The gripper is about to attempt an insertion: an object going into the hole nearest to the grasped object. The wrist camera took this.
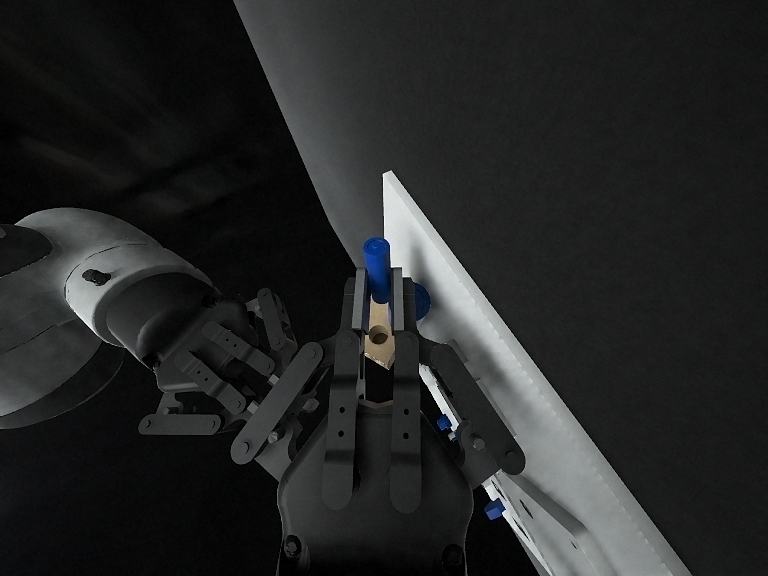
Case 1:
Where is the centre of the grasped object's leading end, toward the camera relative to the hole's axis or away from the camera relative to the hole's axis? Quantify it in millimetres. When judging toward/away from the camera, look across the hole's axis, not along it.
away, 5.3 mm

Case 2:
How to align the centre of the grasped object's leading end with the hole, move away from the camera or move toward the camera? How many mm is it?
toward, 5.3 mm

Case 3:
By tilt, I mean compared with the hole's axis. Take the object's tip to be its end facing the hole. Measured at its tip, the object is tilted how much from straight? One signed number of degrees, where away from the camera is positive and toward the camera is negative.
-7.6°

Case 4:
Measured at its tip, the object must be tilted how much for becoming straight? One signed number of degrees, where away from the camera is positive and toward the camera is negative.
+7.6°

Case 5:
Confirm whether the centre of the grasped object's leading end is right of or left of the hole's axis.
right

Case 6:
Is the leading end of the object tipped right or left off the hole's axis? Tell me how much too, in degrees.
left, 3.5°

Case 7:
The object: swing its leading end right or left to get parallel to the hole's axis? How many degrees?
right, 3.5°

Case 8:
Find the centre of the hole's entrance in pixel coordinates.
[378, 334]

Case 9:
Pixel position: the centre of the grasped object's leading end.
[381, 296]

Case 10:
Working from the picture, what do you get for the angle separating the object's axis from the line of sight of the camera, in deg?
32.3°

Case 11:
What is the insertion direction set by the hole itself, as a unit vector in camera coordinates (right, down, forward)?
[0.07, 0.44, 0.90]

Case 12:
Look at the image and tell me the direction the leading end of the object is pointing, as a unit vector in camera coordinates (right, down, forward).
[0.05, 0.56, 0.83]

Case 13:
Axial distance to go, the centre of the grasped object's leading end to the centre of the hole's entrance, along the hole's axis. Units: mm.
Can't tell exactly at this size: probably 70 to 94 mm. A closer look would help.

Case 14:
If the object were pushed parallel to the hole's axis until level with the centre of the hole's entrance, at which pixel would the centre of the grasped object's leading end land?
[387, 326]

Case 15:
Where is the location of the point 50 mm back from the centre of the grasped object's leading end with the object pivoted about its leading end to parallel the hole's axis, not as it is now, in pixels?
[373, 256]
